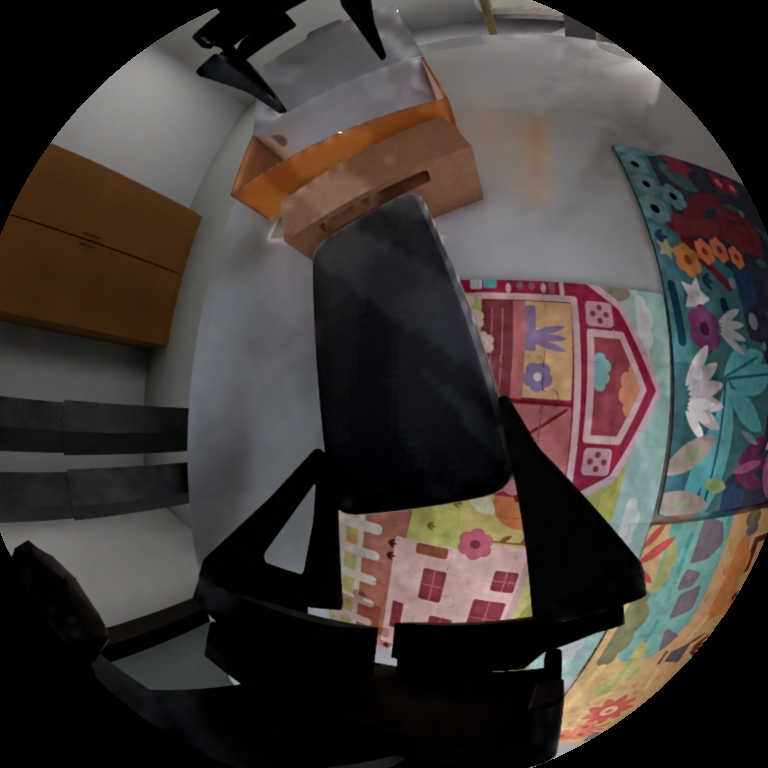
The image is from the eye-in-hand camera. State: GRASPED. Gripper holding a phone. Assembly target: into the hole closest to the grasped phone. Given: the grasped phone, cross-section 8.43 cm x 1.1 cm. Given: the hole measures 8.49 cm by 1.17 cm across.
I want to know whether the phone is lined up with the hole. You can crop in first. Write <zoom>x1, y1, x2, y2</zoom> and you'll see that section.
<zoom>60, 50, 520, 510</zoom>
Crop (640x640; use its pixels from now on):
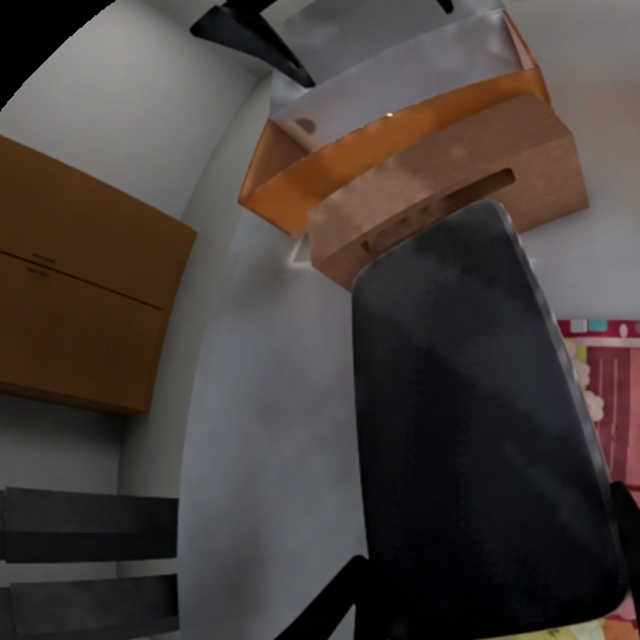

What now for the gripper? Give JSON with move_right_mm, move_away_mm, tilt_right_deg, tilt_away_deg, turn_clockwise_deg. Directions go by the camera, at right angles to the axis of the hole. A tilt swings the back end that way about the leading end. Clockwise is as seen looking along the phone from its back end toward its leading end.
{"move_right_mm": 10.8, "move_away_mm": -4.5, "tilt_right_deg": 4, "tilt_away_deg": 9, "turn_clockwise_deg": 4}

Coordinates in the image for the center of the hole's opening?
[435, 210]

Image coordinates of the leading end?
[422, 238]

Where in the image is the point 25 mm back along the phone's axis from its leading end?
[429, 270]

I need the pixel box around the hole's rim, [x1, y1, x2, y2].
[360, 170, 515, 252]

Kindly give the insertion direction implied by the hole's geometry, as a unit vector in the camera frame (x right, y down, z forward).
[-0.26, -0.94, 0.21]

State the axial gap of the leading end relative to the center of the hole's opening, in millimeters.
12

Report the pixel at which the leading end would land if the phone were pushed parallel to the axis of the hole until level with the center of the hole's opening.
[417, 223]

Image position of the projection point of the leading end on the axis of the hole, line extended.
[441, 225]

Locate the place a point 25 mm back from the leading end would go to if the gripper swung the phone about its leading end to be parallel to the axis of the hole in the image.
[435, 274]

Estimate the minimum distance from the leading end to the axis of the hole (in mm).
12
